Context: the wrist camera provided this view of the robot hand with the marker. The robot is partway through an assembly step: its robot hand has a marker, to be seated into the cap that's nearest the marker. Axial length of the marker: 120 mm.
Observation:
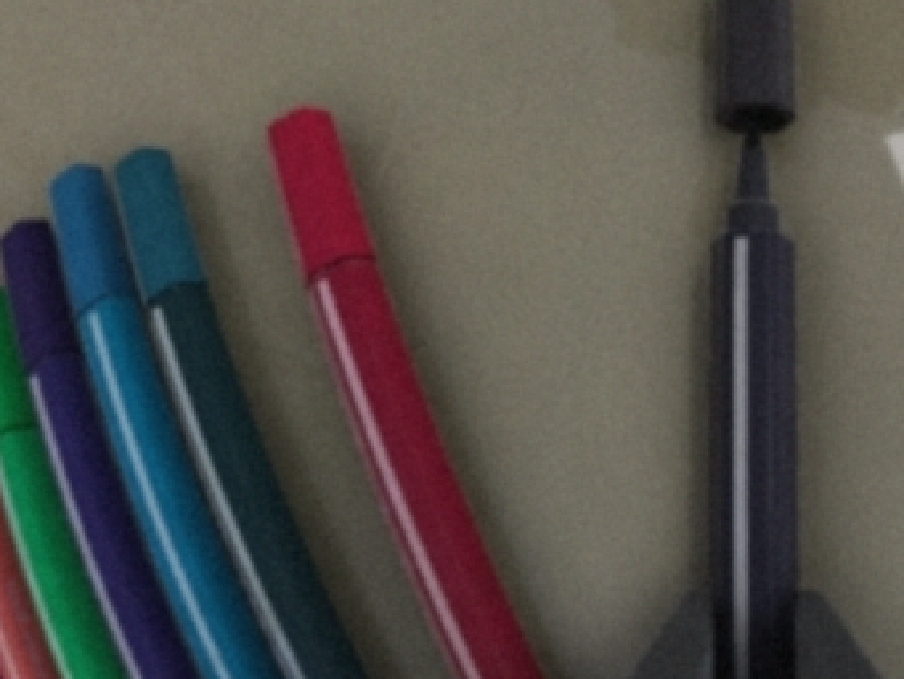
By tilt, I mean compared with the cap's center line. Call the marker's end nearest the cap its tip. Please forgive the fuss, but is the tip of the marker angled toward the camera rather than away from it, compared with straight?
No

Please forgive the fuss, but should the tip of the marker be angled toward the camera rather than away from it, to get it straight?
Yes

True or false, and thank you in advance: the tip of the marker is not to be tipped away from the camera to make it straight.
True
